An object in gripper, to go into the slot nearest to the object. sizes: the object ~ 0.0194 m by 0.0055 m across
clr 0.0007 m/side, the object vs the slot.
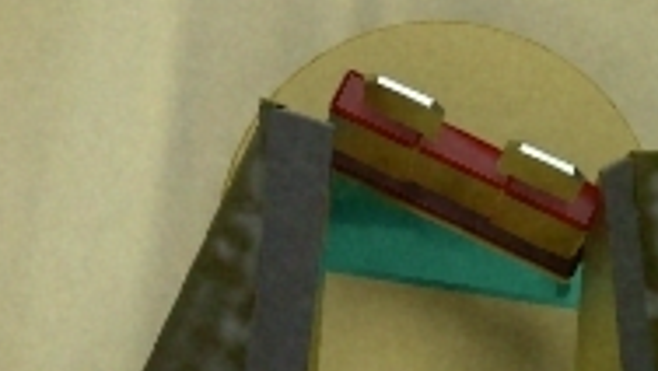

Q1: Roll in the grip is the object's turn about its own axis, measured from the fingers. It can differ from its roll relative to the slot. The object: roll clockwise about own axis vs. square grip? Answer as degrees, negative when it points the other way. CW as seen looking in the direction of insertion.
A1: 21
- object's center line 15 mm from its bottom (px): (471, 140)
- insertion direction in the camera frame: [-0.10, 0.20, 0.98]

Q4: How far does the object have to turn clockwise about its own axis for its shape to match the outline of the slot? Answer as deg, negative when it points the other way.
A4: -17
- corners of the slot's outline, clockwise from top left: (316, 173), (580, 213), (568, 300), (302, 259)
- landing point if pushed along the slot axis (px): (436, 236)
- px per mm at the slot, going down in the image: 12.8
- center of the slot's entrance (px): (442, 236)

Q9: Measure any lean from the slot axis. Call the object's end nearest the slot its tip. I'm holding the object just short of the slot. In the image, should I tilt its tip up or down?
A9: Up

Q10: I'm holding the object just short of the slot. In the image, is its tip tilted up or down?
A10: Down
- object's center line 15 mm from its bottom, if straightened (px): (472, 148)
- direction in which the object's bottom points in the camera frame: [-0.10, 0.23, 0.97]
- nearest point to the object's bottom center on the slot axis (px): (463, 188)

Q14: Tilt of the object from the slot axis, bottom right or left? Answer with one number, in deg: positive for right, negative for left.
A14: 0

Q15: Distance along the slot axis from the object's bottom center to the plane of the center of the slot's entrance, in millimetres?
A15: Hard to tell when looking along the axis: probably 12 to 31 mm. A look from the side would help.
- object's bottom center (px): (455, 188)
